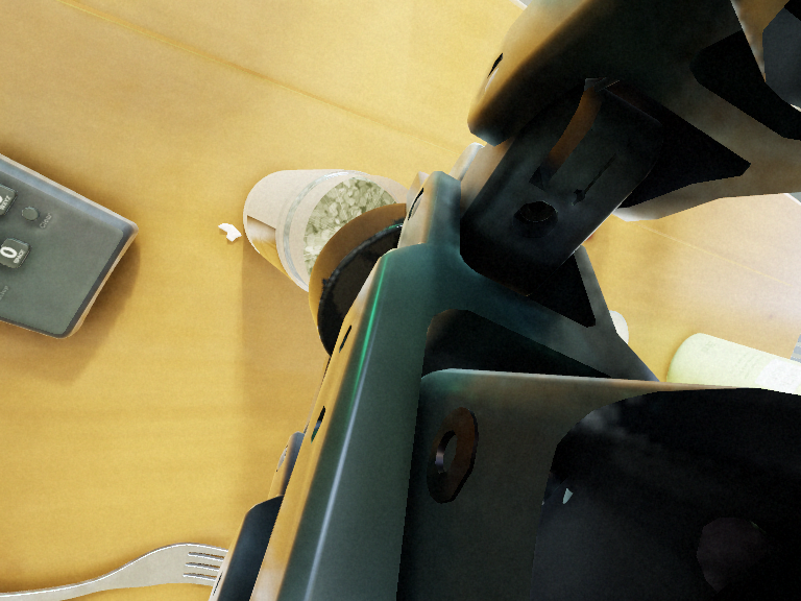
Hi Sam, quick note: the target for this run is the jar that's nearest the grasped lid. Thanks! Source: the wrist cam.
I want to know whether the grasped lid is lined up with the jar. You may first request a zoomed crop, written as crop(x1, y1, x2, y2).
crop(200, 70, 510, 380)
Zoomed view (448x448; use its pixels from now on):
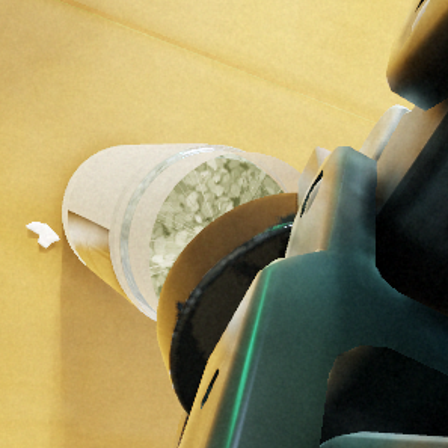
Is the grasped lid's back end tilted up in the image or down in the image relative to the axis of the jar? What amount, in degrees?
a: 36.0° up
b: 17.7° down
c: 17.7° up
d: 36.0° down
b
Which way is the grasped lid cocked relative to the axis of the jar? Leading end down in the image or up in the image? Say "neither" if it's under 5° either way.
Up
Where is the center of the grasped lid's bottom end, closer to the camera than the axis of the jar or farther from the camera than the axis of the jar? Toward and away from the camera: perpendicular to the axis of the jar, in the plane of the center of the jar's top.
Farther
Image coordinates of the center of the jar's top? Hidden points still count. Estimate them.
(224, 247)
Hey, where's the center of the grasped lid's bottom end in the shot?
(281, 311)
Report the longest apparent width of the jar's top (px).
174 px
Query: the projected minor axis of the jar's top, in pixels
158 px
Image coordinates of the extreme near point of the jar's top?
(144, 212)
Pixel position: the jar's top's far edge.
(292, 277)
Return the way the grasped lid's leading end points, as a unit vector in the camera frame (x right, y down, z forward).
[-0.34, -0.52, 0.78]
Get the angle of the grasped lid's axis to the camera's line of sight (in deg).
36.3°
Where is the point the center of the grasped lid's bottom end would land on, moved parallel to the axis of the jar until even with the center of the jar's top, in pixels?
(225, 285)
